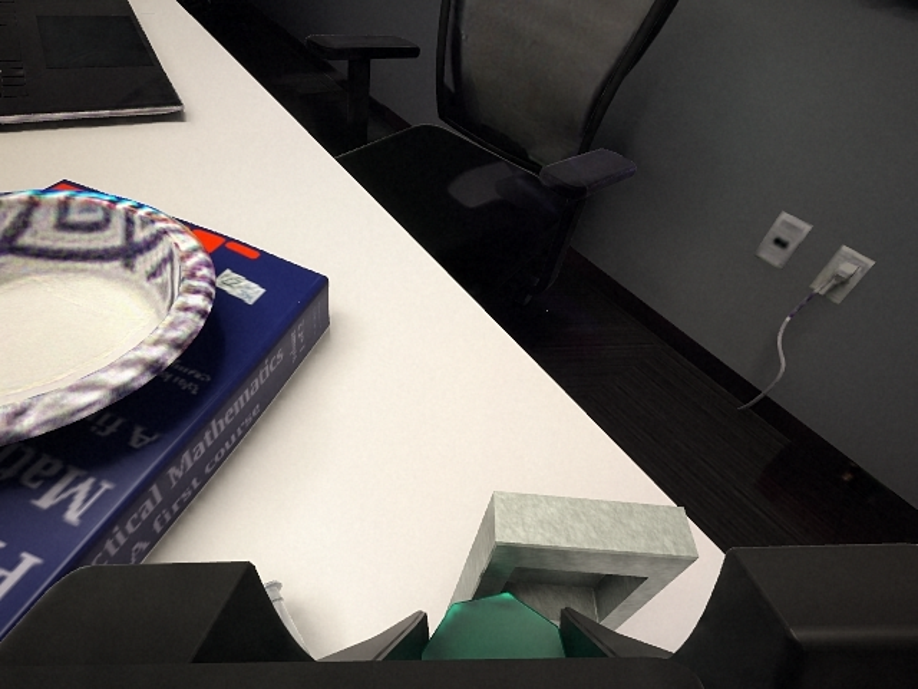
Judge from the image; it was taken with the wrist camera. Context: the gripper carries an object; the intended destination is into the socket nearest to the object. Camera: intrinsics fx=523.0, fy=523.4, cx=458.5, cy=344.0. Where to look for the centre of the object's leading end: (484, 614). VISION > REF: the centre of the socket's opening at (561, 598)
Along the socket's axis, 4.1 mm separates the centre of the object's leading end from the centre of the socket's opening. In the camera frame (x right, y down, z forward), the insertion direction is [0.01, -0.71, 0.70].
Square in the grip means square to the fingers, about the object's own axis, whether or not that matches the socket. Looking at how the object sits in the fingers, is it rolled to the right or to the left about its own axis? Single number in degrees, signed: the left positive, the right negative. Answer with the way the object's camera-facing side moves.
2
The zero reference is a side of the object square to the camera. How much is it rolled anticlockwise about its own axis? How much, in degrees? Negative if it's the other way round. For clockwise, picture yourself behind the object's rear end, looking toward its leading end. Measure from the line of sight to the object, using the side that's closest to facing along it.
1
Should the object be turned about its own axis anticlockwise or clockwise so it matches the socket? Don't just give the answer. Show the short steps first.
Across its leading end, its midline runs from (454, 620) to (514, 607)
Matched to the socket, that would run from (454, 618) to (513, 609)
So it's rolled about 14° anticlockwise
So: clockwise
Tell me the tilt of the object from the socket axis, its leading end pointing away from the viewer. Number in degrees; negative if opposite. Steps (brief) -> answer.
Leading end at (484, 614)
10 mm back along its center line: (491, 651)
If it were straight, that would be at (485, 651)
The difference has a component of 1.0 px away from the viewer
At about 1.02 px/mm, that's 1.0 / 1.02 = 1.0 mm
Its rear end leans asin(1.0 / 10) = 6° that way, so its leading end points toward the viewer
So: -6
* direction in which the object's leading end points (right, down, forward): [-0.17, -0.75, 0.64]
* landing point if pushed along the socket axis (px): (484, 599)
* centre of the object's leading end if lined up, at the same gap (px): (563, 612)
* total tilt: 11°
